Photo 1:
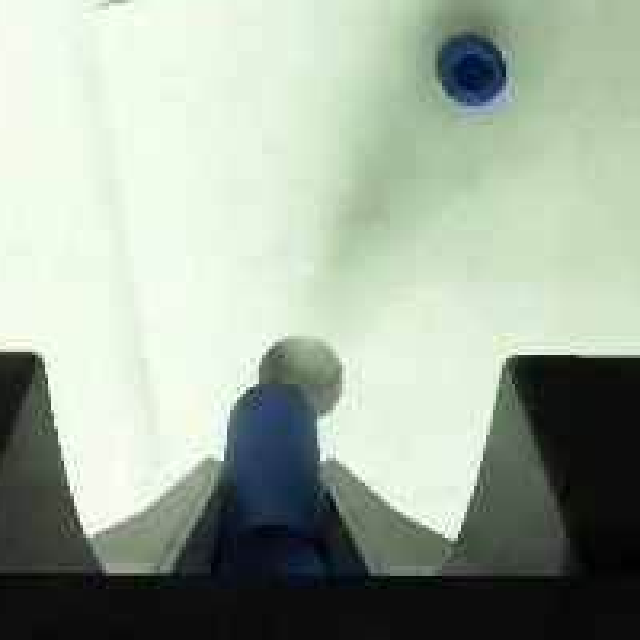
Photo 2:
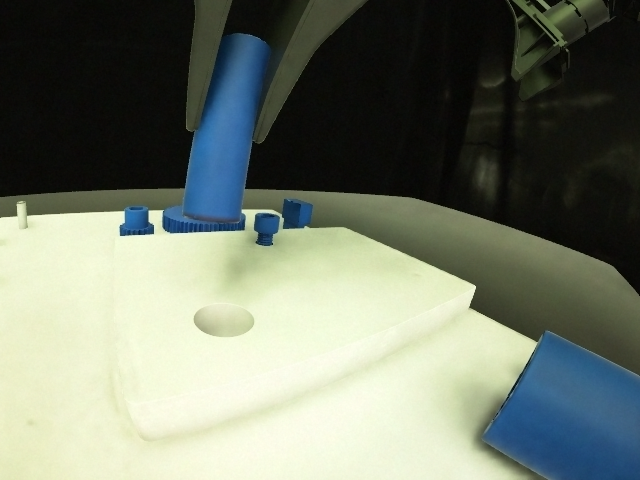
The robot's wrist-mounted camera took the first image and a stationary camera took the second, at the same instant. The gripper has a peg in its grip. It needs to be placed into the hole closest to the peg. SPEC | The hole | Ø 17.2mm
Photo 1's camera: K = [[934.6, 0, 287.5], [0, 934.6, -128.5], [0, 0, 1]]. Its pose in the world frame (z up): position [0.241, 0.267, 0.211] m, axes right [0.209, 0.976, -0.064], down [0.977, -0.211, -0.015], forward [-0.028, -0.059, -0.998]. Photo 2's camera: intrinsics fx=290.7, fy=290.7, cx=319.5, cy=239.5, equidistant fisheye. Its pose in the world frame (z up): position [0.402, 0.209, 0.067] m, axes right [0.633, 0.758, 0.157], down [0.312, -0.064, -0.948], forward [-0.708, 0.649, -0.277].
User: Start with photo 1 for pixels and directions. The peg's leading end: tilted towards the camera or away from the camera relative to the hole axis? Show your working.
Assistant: If it were straight, the peg would be seen about 30° from end-on
It's seen about 21° from end-on
Its back end leans 30 - 21 = 9° towards the camera, so its leading end points away from the camera
Answer: away
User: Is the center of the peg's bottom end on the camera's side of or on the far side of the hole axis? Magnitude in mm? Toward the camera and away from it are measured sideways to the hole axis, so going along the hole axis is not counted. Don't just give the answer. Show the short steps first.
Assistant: Photo 1: leading end at x=272, y=428, hole at x=301, y=378
Photo 2: leading end at x=210, y=219, hole at x=224, y=318
Let g be the gap along the axis, d the offset away from photo 1's camera, and s the offset to the right in photo 1
s ≈ -4.2 mm
In photo 1 it looks 8.2 mm out along the axis: 0.46 g + 0.89 d + 0.02 s = 8.2
In photo 2 it looks 25.2 mm out along the axis: 0.83 g - 0.55 d + 0.04 s = 25.2
Solving: g = 27.4 mm, d = -4.8 mm
Answer: 4.8 mm to the camera's side
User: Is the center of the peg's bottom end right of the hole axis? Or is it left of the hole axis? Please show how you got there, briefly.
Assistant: Leading end at x=272, y=428, hole at x=301, y=378
Gap along the axis ≈ 27.2 mm
Pushed straight in, it lands at x=283, y=351
Its miss has a component of 20.9 px left
Scale that way ≈ 4.94 px/mm
Offset = 20.9 / 4.94 = 4.2 mm
Answer: left
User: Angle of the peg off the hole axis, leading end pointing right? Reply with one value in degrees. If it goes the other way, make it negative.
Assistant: -3
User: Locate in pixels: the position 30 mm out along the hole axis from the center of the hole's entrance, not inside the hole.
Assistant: x=292, y=470
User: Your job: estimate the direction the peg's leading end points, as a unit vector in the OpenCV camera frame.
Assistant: [-0.01, 0.17, 0.99]
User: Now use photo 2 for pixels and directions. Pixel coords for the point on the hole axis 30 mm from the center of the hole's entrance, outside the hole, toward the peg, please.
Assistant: x=228, y=214
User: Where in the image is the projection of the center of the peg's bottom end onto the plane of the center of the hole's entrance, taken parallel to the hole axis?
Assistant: x=208, y=309
